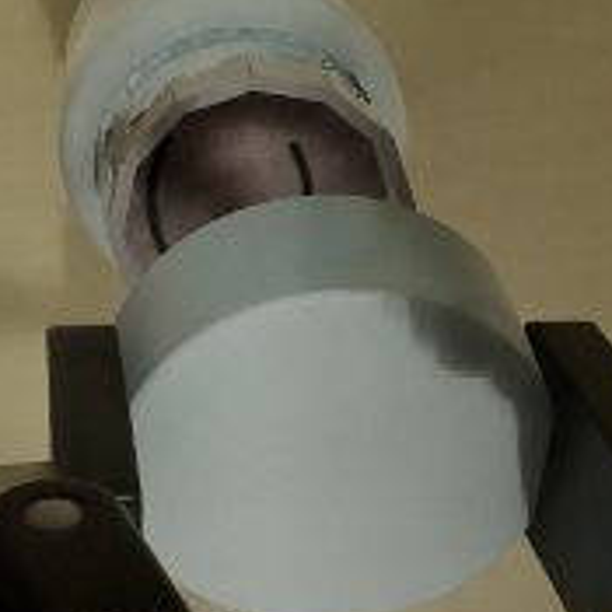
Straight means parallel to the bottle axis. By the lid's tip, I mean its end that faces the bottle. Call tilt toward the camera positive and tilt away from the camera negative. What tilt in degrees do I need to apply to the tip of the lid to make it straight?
-15°

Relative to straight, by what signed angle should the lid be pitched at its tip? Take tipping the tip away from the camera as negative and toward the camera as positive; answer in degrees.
-15°

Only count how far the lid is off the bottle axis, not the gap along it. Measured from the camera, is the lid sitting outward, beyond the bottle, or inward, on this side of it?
Outward

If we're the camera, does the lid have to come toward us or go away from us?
toward us

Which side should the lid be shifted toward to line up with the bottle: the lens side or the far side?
the lens side
